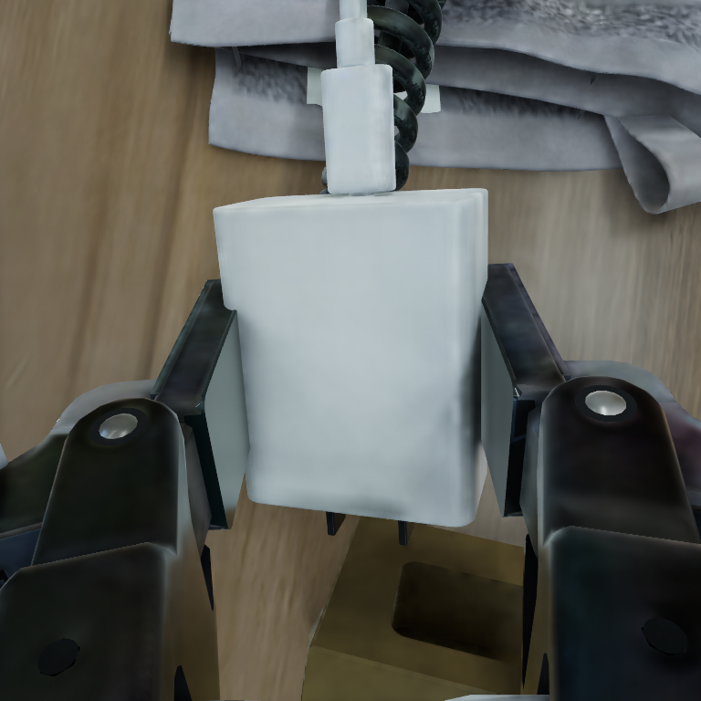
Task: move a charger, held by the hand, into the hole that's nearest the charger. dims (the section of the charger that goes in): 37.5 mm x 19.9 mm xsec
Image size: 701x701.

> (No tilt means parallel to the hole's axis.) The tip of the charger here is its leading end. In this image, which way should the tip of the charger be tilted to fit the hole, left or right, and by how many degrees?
Left, 11 degrees
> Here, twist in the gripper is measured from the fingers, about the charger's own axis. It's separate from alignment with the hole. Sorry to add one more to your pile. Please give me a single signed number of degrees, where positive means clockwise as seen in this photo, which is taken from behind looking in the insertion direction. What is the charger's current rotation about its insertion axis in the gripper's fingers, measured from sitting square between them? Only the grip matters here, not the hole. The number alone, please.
17
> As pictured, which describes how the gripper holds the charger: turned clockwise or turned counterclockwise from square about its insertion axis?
It's held turned clockwise from square.
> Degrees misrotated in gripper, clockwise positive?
+17°
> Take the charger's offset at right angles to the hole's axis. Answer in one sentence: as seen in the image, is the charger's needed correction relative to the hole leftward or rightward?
Its needed correction is rightward.
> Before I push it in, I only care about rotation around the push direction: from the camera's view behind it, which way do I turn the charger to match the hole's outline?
Counterclockwise
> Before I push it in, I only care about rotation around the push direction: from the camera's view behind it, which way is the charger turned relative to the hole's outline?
Clockwise
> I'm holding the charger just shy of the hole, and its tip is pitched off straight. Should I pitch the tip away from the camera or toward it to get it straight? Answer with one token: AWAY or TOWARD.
TOWARD
